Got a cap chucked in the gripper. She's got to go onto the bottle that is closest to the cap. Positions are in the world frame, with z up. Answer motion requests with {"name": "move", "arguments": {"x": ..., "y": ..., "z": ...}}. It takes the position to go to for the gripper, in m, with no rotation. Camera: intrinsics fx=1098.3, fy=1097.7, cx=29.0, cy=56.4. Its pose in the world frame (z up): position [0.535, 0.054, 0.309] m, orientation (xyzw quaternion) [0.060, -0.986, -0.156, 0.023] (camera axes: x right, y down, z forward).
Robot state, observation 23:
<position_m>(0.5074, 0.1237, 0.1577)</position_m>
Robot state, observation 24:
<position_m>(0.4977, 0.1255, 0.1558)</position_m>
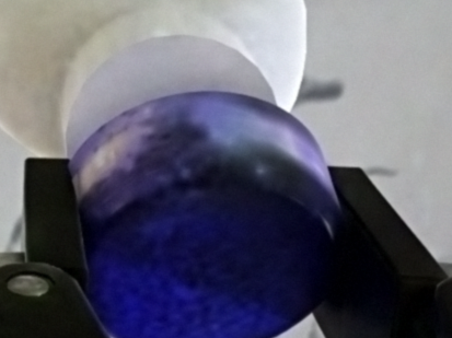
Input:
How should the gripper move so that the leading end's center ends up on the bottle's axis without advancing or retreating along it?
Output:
{"name": "move", "arguments": {"x": 0.4975, "y": 0.1249, "z": 0.1558}}
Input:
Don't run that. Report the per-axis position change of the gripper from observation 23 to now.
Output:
(-0.0097, 0.0018, -0.0019)
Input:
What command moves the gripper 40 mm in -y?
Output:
{"name": "move", "arguments": {"x": 0.4977, "y": 0.0855, "z": 0.1558}}
